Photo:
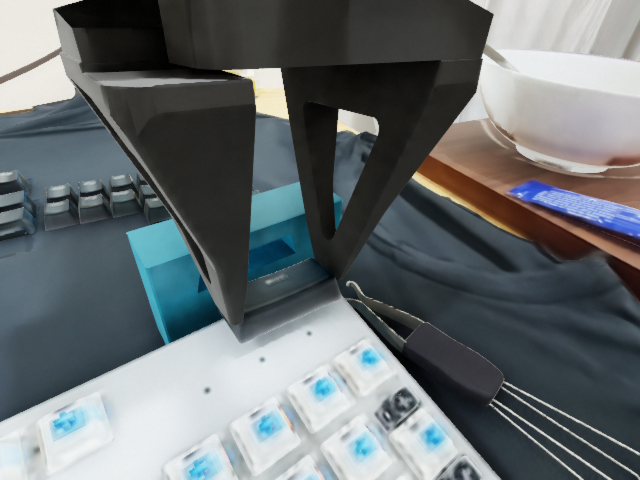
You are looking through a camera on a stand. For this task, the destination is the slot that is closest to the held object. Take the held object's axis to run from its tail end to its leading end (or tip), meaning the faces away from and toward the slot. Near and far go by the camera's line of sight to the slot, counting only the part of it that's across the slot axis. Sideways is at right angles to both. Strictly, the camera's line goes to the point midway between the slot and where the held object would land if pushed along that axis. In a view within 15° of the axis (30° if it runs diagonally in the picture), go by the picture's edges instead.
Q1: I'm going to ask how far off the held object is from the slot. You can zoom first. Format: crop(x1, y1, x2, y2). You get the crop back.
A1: crop(160, 160, 370, 370)
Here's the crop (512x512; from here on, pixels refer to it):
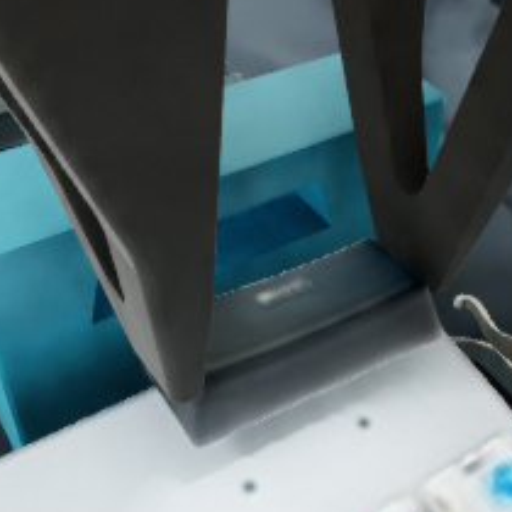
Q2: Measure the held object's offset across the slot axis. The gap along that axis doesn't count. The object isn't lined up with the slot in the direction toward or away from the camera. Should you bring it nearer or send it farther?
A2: Nearer
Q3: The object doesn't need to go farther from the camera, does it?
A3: No, it doesn't.
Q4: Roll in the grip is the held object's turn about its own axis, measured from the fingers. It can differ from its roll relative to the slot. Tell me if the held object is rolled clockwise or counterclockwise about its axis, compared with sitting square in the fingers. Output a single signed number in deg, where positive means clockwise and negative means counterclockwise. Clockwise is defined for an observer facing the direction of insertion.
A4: 1
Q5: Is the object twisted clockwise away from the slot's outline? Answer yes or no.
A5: Yes
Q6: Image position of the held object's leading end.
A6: (269, 290)
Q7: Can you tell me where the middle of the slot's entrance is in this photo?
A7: (218, 246)
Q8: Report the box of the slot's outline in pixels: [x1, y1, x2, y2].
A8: [91, 183, 328, 323]
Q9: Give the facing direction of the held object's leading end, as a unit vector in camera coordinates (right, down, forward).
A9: [-0.59, -0.49, 0.64]
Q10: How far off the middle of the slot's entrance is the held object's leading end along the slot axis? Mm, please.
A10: 13.2 mm
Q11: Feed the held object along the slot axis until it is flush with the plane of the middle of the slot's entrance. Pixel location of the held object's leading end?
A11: (227, 244)
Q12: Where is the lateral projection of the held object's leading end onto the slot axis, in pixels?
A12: (260, 293)
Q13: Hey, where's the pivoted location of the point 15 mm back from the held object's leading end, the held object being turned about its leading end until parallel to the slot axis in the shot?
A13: (323, 351)
